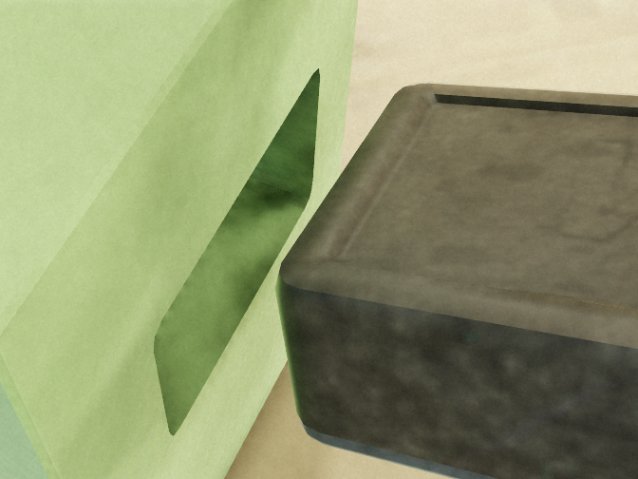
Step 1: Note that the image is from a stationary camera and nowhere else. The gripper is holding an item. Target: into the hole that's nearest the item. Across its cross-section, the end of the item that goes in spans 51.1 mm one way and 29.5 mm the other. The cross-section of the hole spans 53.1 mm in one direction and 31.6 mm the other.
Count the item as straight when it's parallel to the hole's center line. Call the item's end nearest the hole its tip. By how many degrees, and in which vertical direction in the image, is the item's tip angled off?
10° down
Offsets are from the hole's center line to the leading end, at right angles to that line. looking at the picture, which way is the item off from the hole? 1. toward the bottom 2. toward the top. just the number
2
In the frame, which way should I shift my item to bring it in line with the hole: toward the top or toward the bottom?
bottom
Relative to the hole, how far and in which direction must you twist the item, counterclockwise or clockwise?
Twist it 12° counterclockwise.
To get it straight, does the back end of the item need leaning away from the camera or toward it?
Away from the camera
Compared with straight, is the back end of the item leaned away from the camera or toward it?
Toward the camera
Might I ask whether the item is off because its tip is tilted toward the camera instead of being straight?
No
